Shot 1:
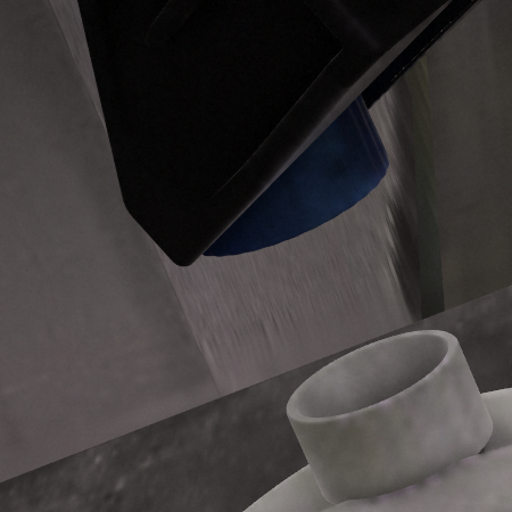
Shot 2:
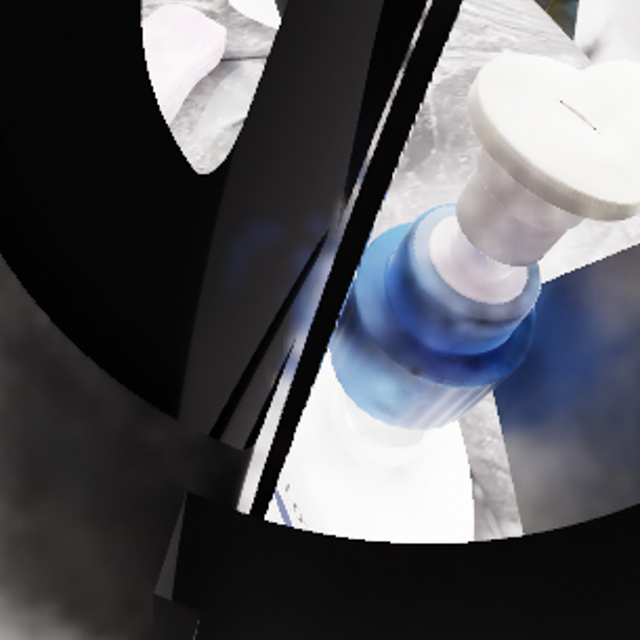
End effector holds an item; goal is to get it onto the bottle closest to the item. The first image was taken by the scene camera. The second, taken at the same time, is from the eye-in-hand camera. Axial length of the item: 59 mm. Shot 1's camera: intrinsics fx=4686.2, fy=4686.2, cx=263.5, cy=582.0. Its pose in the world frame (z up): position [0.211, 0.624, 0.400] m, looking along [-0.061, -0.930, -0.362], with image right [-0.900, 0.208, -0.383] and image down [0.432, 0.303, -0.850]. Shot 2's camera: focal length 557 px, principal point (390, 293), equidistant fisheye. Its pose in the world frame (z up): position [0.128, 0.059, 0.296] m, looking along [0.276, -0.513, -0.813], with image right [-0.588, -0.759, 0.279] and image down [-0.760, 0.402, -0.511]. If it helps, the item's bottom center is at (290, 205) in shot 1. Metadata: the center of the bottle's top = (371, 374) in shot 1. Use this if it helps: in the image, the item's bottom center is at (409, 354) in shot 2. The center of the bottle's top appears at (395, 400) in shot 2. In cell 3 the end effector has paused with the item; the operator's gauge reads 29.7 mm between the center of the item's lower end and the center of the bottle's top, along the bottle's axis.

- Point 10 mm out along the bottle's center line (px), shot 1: (344, 313)
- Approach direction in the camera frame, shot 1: [0.38, 0.85, 0.36]
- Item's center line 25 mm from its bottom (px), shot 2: (462, 281)
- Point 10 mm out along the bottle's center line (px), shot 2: (408, 384)
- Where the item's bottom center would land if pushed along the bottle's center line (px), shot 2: (369, 408)
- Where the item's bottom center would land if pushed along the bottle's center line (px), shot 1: (371, 392)

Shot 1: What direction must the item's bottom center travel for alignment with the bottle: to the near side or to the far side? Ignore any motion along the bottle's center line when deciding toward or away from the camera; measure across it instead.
Far side

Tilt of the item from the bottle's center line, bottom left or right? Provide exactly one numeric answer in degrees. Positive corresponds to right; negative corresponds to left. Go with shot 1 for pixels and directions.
0
